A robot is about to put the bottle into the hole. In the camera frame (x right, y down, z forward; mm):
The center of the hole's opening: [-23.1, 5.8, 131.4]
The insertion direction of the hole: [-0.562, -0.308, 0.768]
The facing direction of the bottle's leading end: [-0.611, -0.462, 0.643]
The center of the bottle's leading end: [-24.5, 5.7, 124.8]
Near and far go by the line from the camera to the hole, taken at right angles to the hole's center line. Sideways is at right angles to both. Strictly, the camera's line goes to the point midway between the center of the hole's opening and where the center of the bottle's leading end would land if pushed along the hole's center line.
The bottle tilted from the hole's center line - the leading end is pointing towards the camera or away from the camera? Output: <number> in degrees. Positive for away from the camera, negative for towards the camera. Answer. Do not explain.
-11.0
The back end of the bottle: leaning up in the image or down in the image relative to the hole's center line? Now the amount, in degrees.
Down, 3.9°
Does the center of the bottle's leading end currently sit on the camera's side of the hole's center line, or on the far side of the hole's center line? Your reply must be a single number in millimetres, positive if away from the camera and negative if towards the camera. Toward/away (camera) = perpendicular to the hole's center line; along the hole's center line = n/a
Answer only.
-5
